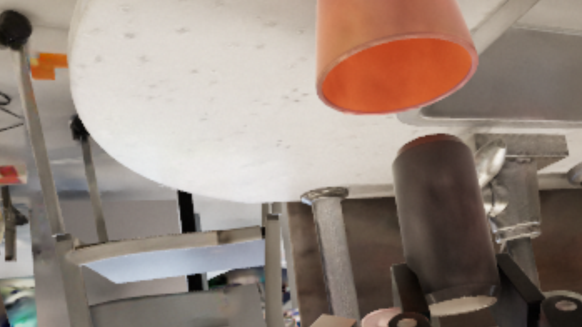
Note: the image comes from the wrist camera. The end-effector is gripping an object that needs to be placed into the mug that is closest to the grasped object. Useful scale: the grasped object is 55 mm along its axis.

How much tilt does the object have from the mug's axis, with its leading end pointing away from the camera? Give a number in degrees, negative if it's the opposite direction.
11
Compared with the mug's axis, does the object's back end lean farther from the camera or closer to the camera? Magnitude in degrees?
Closer, 11°
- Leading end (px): (429, 152)
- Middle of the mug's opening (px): (397, 81)
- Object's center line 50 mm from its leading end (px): (455, 292)
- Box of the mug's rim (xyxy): [322, 39, 471, 114]
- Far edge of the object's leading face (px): (432, 169)
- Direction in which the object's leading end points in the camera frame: [-0.13, -0.94, 0.32]
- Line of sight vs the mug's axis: 65°
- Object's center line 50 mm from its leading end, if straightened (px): (455, 296)
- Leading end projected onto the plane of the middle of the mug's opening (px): (416, 78)
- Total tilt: 11°
